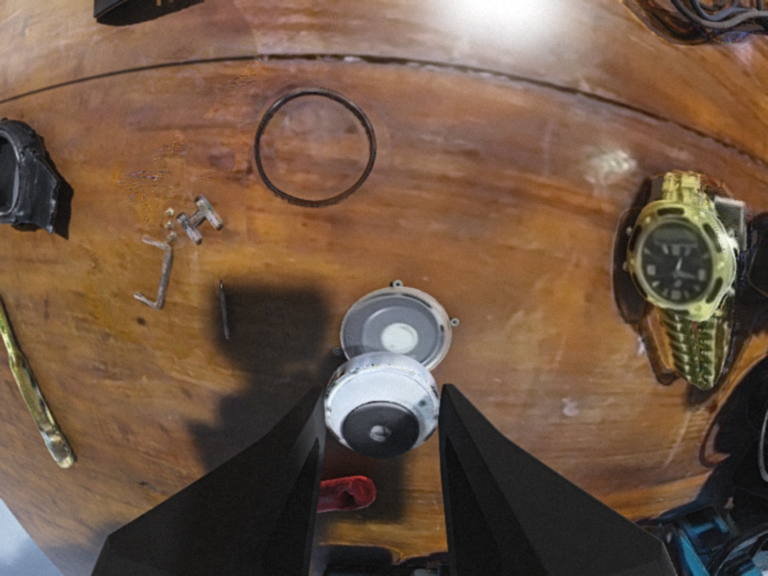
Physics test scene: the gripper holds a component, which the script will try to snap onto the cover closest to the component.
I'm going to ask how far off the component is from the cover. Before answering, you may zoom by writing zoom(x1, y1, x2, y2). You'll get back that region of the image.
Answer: zoom(260, 200, 530, 470)
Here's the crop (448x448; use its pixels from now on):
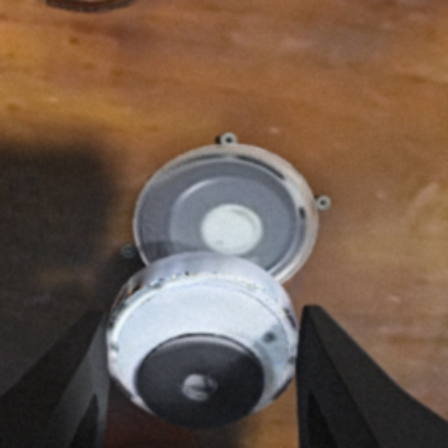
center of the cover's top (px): x=230, y=234
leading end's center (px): x=202, y=332
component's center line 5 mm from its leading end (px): x=202, y=348
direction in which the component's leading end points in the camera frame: [0.00, -0.34, 0.94]
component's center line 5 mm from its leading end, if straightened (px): x=202, y=349
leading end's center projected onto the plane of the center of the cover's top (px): x=206, y=244

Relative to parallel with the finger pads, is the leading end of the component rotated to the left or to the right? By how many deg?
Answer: 0°

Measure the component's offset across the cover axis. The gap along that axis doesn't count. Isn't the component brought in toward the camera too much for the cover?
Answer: No

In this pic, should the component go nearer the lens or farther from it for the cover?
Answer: Nearer

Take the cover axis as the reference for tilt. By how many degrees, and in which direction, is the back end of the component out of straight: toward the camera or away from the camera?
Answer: 2°, toward the camera

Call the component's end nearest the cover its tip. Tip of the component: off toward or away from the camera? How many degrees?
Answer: Away, 2°

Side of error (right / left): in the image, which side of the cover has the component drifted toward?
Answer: Left

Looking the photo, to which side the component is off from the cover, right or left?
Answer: Left
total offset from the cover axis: 6.0 mm
